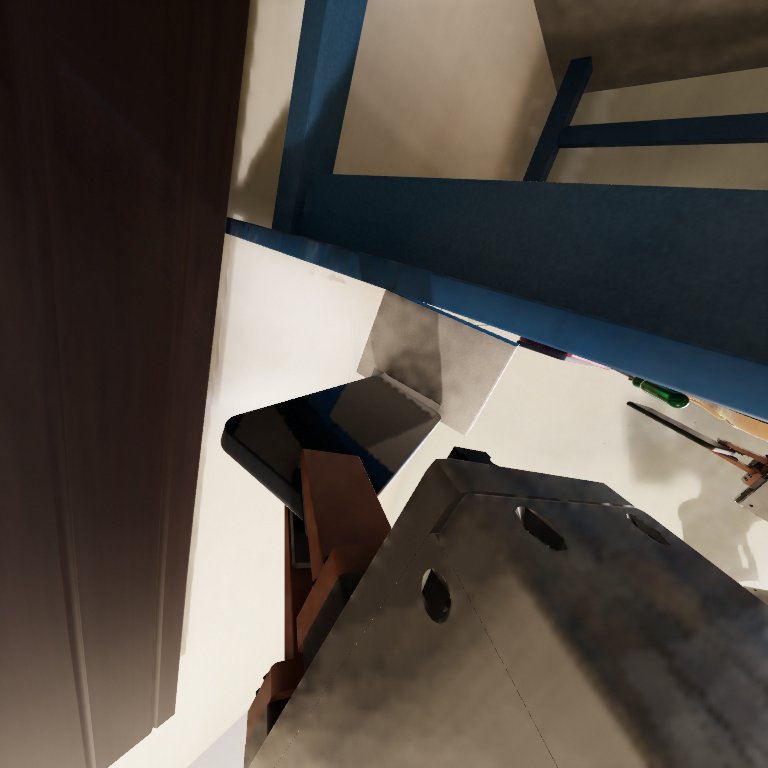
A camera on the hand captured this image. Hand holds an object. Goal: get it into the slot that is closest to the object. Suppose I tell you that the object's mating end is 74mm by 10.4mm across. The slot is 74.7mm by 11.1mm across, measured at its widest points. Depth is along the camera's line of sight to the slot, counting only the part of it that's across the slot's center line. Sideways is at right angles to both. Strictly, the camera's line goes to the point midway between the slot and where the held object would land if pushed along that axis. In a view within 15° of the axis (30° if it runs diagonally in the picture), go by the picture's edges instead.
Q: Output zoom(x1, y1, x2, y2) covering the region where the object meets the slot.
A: zoom(150, 230, 530, 610)
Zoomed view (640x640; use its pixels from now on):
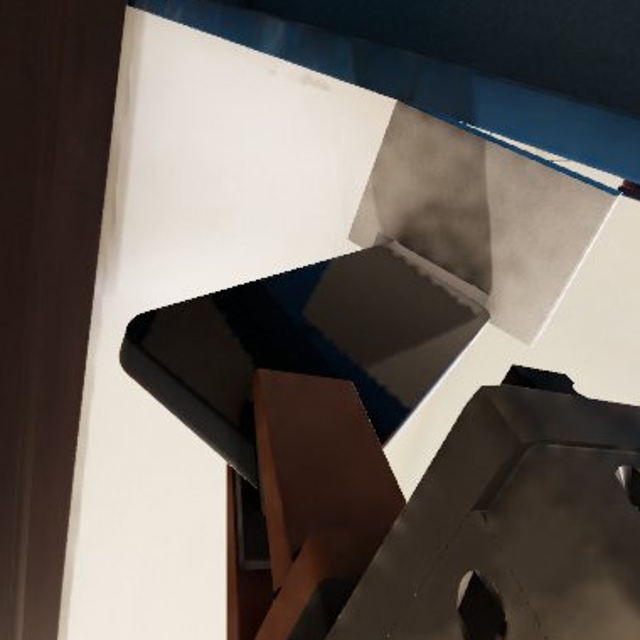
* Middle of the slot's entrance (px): (427, 269)
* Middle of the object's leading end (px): (433, 283)
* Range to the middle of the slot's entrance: 26.9 cm
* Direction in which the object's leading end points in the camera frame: [0.40, -0.15, 0.90]
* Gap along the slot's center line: 2.5 mm
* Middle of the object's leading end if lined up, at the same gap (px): (426, 270)
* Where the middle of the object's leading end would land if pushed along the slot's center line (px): (435, 282)

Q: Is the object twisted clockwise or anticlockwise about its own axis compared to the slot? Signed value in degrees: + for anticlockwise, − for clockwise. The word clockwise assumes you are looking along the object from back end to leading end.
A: -3

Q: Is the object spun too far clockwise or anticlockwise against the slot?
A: clockwise

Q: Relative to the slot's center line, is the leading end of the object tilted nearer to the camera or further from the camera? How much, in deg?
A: 4 deg further

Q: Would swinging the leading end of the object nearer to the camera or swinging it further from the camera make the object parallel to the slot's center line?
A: Nearer
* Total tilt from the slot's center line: 5 deg
